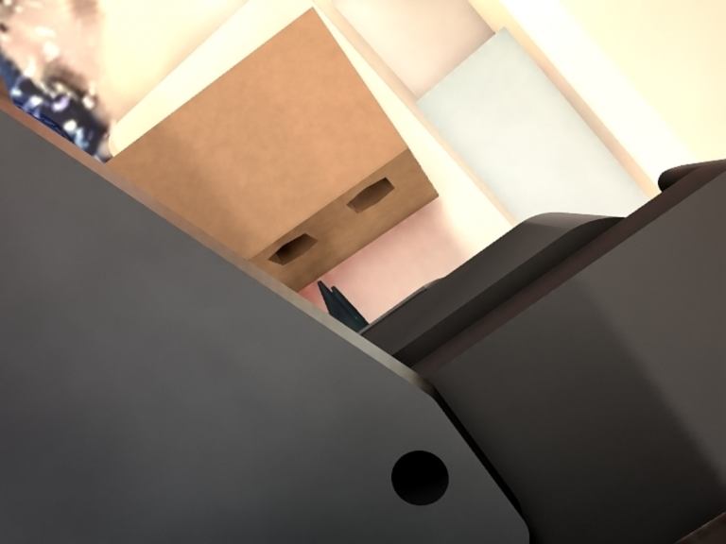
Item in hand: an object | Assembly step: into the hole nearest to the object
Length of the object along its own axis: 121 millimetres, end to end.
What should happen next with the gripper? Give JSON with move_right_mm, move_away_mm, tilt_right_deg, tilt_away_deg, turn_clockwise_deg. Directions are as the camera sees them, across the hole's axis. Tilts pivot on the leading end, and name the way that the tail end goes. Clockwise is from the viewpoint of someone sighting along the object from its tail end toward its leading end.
{"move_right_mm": -2.3, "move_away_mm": 2.9, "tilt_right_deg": -1, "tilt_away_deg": 0, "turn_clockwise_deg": 0}
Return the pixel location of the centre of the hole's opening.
(293, 249)
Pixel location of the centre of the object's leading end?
(325, 284)
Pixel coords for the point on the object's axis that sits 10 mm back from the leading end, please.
(348, 320)
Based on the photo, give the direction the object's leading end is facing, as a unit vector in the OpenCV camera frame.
[-0.53, -0.82, 0.24]
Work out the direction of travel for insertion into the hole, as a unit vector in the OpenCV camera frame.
[-0.51, -0.82, 0.25]
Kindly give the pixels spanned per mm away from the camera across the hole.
1.4
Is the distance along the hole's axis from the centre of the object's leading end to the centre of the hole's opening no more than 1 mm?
No
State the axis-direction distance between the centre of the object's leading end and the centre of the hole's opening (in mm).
12.1 mm
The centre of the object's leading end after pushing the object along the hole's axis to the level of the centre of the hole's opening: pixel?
(300, 241)
